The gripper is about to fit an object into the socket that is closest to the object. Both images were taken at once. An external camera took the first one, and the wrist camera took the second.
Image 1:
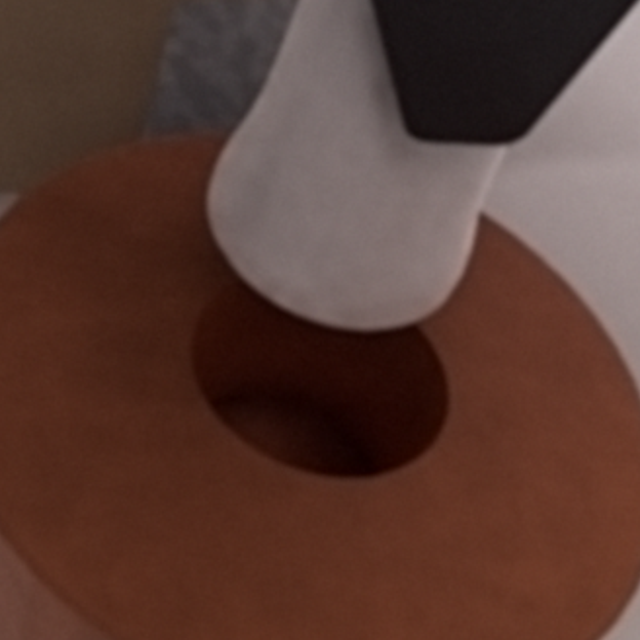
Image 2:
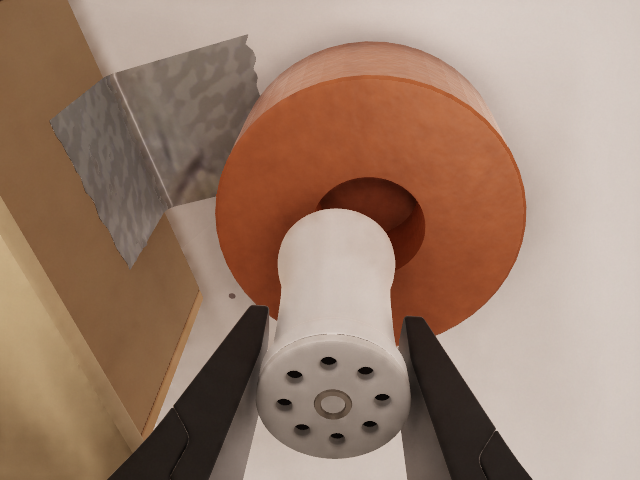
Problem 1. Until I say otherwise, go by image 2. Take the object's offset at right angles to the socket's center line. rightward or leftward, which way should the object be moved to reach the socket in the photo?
rightward
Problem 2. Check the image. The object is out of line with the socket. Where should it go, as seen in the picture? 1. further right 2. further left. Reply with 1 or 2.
1
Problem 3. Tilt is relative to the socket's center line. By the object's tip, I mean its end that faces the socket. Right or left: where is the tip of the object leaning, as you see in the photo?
left
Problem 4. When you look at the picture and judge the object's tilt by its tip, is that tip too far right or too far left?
The tip is too far left.
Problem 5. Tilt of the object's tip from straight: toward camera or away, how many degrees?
Away, 2°
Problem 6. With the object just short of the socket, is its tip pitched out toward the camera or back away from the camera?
Back away from the camera
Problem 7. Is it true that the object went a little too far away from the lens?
Yes
